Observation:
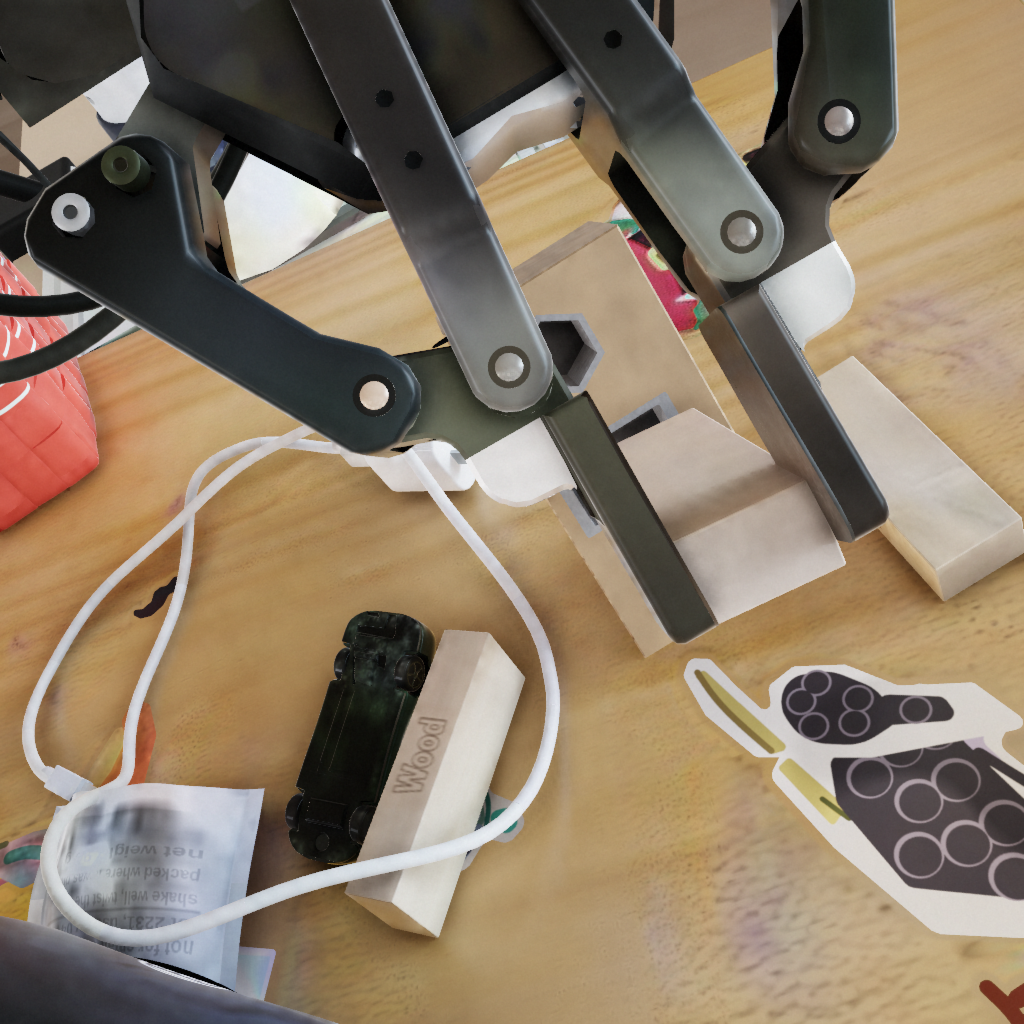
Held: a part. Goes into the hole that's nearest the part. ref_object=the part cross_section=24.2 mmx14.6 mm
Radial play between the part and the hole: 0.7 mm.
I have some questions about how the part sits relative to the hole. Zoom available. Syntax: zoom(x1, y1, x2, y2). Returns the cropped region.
zoom(500, 290, 860, 650)
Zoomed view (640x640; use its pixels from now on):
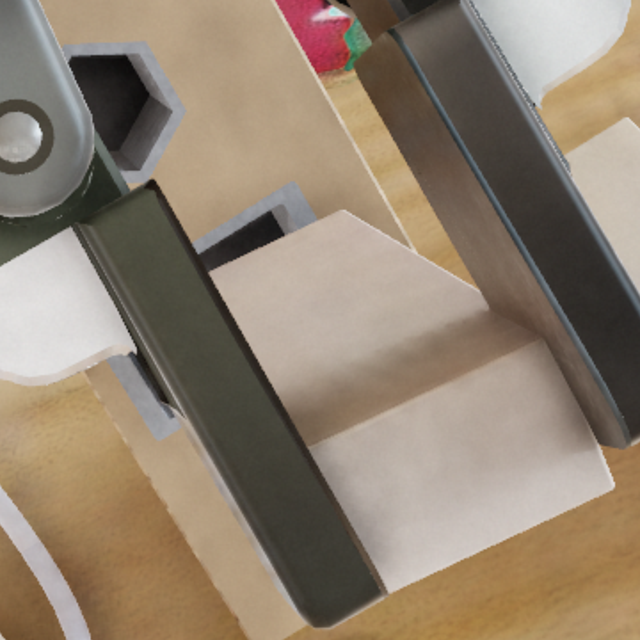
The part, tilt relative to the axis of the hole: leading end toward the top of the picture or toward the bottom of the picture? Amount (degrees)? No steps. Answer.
down, 2 degrees
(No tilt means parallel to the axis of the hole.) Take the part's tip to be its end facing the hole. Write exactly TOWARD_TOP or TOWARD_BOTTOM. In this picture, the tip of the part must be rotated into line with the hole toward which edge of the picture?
TOWARD_TOP
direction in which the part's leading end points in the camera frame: [-0.08, -0.22, 0.97]
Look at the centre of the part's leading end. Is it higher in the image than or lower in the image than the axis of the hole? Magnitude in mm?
higher, 3.6 mm
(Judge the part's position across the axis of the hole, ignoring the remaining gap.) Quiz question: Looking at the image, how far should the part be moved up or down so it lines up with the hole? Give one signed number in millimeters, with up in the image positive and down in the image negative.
-3.6 mm
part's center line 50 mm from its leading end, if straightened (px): [388, 421]
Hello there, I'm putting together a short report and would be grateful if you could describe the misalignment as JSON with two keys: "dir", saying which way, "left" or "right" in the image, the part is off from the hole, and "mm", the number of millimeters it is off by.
{"dir": "right", "mm": 2.7}
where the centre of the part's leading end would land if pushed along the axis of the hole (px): [247, 283]
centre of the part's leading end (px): [273, 308]
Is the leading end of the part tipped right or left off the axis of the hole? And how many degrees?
right, 1 degree
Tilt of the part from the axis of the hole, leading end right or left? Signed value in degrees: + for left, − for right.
-1
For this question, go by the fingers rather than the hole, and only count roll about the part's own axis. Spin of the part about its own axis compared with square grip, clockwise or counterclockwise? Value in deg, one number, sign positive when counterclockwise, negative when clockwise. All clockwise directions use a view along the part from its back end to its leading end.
-5
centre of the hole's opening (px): [225, 312]
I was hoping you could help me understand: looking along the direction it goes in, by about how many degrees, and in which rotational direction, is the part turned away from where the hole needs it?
7° clockwise
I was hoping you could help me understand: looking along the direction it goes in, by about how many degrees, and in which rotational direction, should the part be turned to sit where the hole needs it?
7° counterclockwise
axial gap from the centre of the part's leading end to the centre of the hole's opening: 14.7 mm
